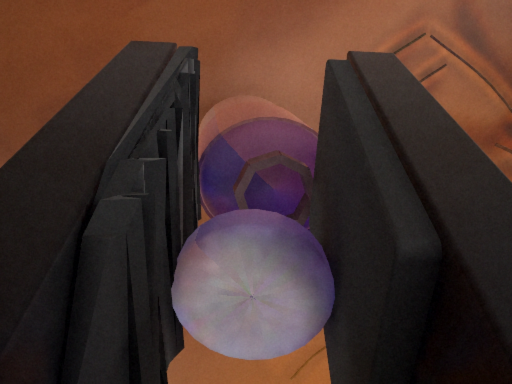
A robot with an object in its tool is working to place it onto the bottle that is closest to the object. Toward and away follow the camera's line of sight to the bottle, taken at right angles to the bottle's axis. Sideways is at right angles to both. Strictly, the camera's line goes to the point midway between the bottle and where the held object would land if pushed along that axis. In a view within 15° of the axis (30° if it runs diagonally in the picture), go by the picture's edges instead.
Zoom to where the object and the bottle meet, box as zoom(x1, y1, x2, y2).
zoom(130, 104, 410, 384)
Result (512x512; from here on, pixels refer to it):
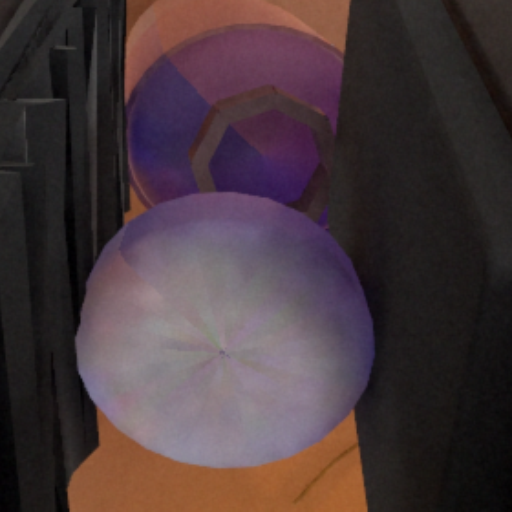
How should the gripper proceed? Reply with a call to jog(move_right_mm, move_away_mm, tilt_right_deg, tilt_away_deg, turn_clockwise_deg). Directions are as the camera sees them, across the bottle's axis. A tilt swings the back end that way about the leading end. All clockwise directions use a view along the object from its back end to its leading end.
jog(6.7, -0.2, 5, 4, 0)
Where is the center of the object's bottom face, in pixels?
(225, 305)
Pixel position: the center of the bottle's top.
(268, 168)
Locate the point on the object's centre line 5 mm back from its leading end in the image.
(224, 336)
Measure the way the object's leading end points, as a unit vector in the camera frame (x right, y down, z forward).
[0.00, -0.23, 0.97]
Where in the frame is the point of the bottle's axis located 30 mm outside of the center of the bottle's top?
(343, 307)
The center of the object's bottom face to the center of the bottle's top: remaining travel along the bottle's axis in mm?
23.2 mm
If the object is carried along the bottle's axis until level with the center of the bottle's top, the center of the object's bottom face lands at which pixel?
(197, 198)
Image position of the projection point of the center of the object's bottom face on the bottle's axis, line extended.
(320, 264)
